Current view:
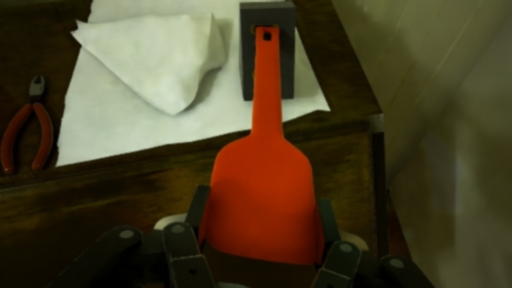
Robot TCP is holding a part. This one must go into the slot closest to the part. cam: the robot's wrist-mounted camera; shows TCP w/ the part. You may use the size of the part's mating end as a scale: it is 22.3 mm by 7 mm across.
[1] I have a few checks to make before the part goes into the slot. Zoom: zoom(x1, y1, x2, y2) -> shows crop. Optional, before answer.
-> zoom(220, 0, 320, 100)
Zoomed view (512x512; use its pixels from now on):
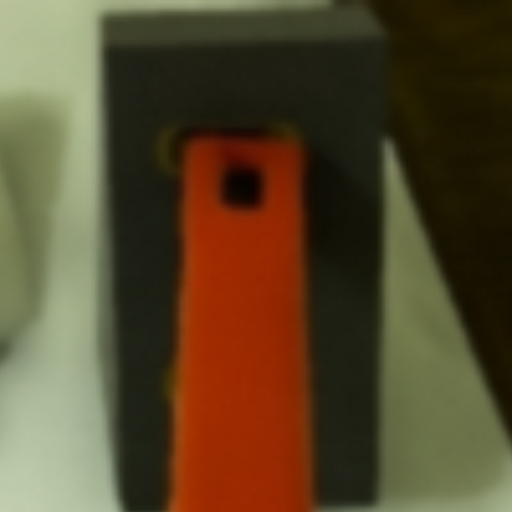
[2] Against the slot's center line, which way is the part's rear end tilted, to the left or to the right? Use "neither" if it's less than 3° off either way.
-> left
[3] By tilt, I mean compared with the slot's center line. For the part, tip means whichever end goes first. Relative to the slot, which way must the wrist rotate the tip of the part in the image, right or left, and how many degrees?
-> Left, 5 degrees
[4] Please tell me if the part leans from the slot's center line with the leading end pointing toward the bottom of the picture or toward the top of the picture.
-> up
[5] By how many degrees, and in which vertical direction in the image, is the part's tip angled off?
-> 10° up
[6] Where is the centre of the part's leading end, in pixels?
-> (245, 151)
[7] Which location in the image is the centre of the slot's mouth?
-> (229, 149)
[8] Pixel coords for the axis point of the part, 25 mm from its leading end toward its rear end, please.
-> (244, 208)
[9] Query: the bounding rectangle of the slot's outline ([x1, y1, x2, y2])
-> [168, 126, 290, 171]
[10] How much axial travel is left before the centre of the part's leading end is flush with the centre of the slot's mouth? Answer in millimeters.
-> Unclear from nearly end-on: roughly 0 to 36 mm. A side view would help.
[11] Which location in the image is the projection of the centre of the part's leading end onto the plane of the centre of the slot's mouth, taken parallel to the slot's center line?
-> (243, 146)
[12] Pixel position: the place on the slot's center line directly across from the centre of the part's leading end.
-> (230, 154)
